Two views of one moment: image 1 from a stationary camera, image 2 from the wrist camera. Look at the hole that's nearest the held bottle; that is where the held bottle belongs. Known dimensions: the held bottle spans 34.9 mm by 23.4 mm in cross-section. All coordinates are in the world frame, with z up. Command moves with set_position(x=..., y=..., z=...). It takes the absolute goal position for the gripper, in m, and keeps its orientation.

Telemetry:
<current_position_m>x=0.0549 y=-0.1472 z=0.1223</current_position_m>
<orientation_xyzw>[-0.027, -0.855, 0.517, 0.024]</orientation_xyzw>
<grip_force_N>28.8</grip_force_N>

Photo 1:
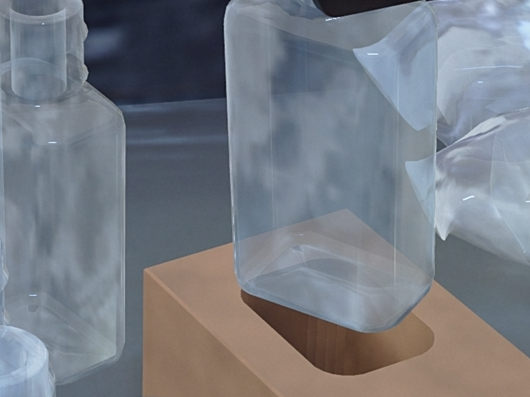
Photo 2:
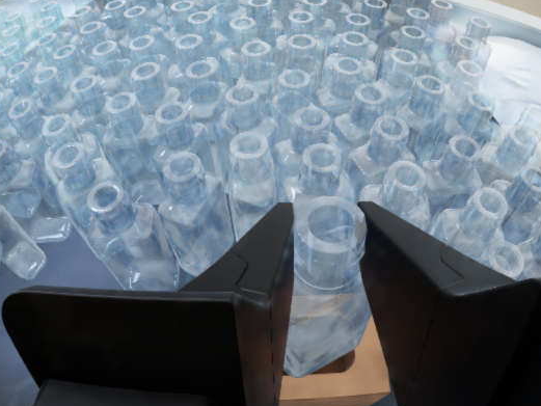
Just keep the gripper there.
set_position(x=0.0549, y=-0.1472, z=0.1223)
